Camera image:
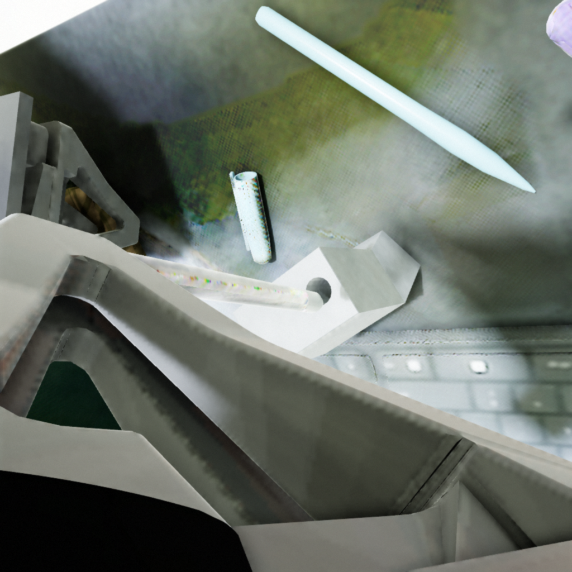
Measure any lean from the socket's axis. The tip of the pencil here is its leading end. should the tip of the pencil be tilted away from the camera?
no
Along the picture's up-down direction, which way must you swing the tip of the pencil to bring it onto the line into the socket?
Upward
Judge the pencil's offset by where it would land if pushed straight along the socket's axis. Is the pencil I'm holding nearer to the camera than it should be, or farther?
It's nearer than it should be.
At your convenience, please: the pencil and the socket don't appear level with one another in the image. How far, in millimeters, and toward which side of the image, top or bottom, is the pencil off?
Toward the bottom, 3.8 mm
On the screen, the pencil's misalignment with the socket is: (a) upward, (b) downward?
(b) downward
